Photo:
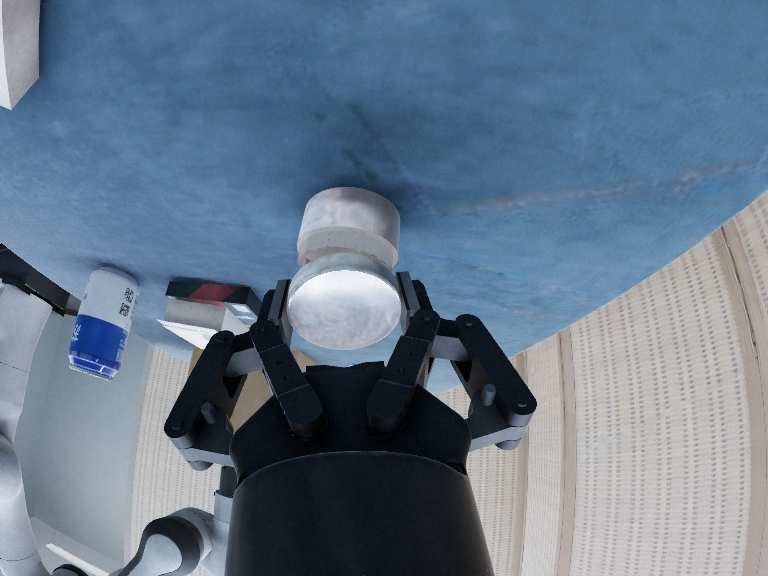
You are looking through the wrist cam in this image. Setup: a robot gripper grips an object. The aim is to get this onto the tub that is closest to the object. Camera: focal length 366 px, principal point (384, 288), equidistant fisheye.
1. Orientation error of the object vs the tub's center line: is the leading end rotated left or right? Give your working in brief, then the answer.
Leading end at (344, 296)
10 mm back along its center line: (344, 310)
If it were straight, that would be at (341, 314)
The difference has a component of 2.0 px right
At about 1.96 px/mm, that's 2.0 / 1.96 = 1.0 mm
Its tail end leans asin(1.0 / 10) = 6° that way, so its leading end points left
Final answer: Left

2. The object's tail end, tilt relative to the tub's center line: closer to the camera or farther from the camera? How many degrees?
27° closer

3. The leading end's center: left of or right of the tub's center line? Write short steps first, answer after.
Leading end at (344, 296), tub at (344, 270)
Gap along the axis ≈ 15.2 mm
Pushed straight on, it lands at (347, 270)
Its miss has a component of 2.7 px right
Scale that way ≈ 1.85 px/mm
Offset = 2.7 / 1.85 = 1.5 mm
Final answer: Right
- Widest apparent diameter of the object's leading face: 111 px
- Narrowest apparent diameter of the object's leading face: 82 px
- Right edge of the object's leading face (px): (398, 300)
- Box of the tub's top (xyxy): [297, 246, 392, 289]
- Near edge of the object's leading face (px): (347, 251)
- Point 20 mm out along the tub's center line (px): (340, 304)
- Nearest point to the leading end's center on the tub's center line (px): (341, 296)
